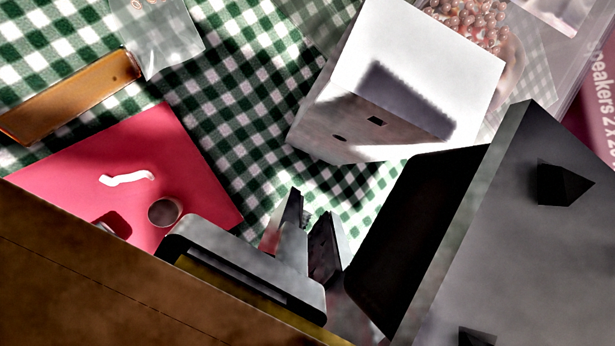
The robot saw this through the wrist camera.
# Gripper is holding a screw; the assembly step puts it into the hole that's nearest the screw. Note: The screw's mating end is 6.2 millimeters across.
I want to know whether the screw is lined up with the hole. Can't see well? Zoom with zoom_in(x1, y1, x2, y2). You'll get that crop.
zoom_in(270, 90, 420, 240)
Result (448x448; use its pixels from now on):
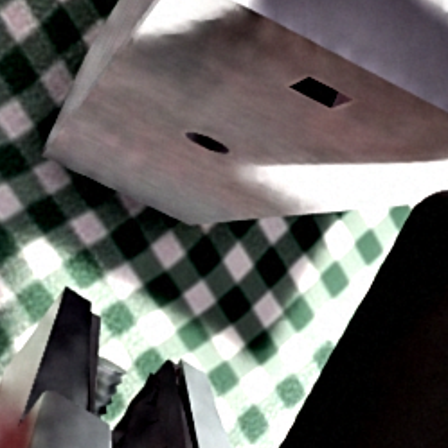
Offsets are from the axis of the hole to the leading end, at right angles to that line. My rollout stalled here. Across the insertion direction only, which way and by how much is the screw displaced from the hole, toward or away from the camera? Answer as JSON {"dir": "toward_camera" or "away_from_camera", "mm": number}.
{"dir": "away_from_camera", "mm": 2.4}
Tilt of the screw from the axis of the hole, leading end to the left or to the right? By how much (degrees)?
3.0° right
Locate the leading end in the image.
(107, 363)
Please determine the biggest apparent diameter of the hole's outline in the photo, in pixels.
49
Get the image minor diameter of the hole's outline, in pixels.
11
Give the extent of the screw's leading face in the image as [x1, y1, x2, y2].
[88, 352, 127, 373]
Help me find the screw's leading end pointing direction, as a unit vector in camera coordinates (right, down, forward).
[0.45, -0.89, -0.06]
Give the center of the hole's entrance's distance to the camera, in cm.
11.5 cm
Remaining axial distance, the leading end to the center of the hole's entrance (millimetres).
34.0 mm
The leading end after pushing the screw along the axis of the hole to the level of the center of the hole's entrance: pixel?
(204, 145)
